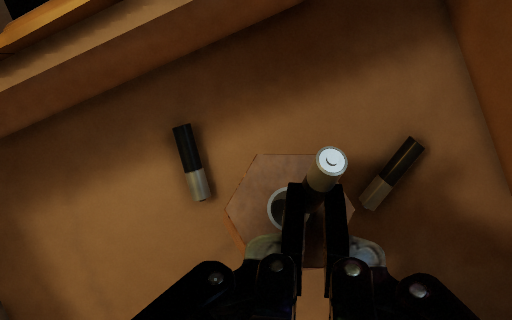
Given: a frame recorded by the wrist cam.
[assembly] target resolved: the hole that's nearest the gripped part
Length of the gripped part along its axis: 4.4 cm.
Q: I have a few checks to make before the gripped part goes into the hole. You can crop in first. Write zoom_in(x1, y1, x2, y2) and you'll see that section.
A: zoom_in(240, 130, 380, 270)
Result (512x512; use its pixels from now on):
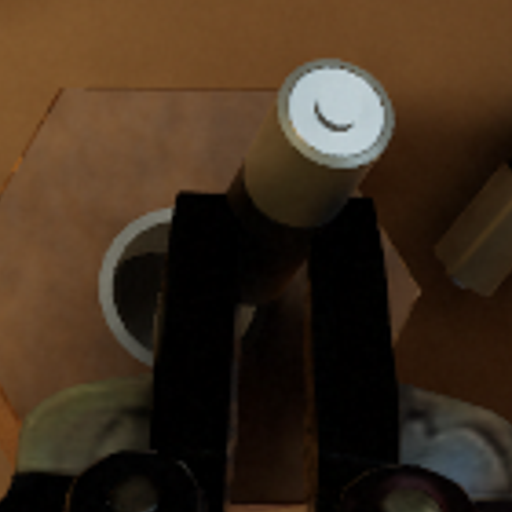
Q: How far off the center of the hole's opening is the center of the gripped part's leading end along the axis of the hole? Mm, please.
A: Unclear from nearly end-on: probably 0 to 15 mm. A look from the side would help.
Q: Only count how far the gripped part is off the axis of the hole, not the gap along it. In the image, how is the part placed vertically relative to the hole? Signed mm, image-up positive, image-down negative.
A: +3 mm
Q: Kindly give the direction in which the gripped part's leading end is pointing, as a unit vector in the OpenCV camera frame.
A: [-0.10, 0.39, 0.92]
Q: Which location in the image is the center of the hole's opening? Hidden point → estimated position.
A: (184, 290)
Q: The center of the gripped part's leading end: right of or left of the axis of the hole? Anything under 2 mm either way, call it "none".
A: right
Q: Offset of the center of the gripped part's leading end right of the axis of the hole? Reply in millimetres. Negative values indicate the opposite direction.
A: 7
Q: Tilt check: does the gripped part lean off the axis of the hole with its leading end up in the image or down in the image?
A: down
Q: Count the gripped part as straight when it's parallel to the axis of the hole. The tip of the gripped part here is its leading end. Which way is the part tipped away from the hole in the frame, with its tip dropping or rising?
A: dropping
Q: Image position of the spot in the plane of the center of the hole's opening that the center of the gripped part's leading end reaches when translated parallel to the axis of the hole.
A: (243, 262)
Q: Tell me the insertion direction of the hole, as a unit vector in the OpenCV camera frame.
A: [-0.07, 0.24, 0.97]
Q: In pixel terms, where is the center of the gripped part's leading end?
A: (244, 261)
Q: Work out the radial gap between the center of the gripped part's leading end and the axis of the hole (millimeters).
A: 7 mm
